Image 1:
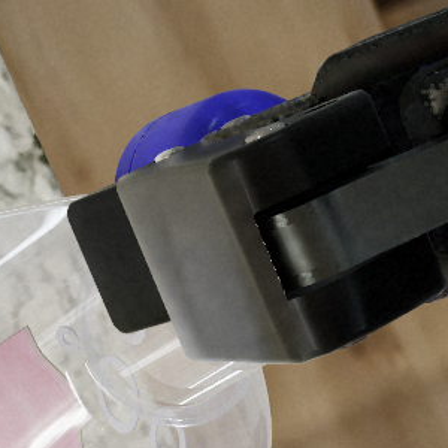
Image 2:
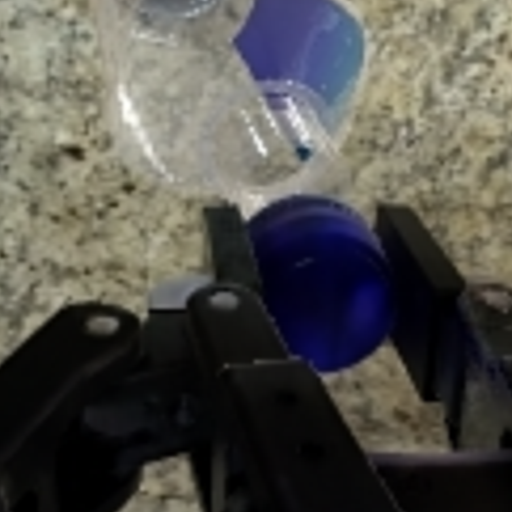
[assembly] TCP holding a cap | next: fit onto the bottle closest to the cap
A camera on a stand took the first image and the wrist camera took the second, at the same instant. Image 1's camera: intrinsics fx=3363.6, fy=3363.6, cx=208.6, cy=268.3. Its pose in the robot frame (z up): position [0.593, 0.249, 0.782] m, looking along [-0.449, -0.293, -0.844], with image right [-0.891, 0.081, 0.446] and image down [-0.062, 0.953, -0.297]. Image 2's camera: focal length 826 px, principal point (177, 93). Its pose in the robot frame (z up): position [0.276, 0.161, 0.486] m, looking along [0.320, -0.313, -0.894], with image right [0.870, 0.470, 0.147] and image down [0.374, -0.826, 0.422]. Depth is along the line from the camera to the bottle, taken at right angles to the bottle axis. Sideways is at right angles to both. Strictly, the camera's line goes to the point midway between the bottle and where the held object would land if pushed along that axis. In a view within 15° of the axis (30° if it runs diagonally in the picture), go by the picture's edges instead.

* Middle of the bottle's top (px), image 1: (228, 291)
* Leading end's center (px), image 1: (195, 211)
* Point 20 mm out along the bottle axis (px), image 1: (289, 251)
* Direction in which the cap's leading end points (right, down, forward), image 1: [-0.58, 0.22, 0.78]
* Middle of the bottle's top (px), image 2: (292, 193)
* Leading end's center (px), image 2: (303, 260)
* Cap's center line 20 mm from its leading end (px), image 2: (324, 315)
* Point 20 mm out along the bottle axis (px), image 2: (321, 251)
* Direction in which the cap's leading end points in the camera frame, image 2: [-0.04, -0.31, 0.95]
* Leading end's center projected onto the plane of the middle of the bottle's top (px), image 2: (296, 244)
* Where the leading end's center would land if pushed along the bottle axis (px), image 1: (179, 223)
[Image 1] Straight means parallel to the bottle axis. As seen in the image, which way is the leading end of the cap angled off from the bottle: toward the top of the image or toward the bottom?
top
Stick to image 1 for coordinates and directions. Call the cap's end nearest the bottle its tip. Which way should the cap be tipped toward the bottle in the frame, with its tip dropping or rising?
dropping
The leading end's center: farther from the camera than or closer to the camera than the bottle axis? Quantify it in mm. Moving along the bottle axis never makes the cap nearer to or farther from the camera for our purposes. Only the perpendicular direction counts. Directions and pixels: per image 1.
Closer, 1 mm
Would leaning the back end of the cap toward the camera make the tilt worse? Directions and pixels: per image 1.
No
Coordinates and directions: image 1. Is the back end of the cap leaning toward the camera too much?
No
